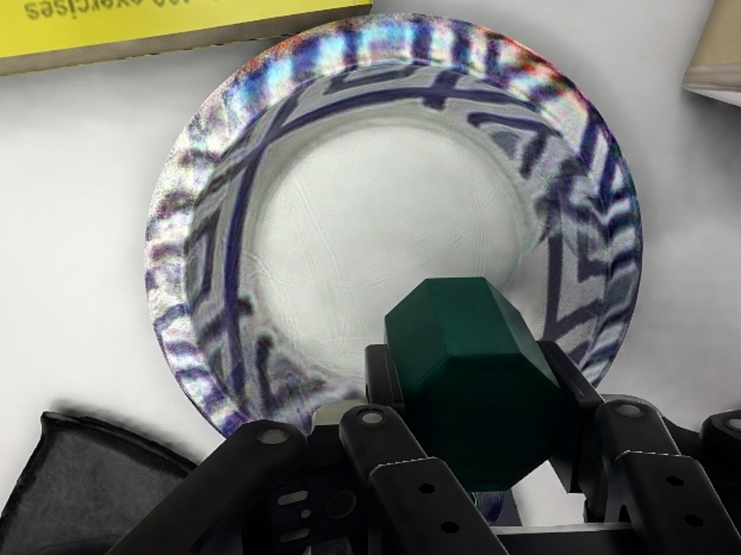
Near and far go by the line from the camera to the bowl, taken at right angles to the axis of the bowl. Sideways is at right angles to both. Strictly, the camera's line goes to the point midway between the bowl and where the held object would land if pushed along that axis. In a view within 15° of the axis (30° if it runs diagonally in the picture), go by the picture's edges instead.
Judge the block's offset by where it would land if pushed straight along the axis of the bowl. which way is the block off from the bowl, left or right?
right
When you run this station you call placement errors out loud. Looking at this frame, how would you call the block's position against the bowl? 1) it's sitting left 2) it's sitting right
2
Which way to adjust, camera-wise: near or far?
Near.
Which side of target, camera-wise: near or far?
Far.
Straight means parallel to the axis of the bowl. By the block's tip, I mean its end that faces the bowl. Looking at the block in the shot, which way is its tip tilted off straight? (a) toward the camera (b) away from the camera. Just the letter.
a
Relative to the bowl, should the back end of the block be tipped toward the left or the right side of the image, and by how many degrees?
Toward the right side, 4 degrees
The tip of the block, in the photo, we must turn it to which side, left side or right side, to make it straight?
left
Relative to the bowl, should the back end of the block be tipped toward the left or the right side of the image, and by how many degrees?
Toward the right side, 4 degrees
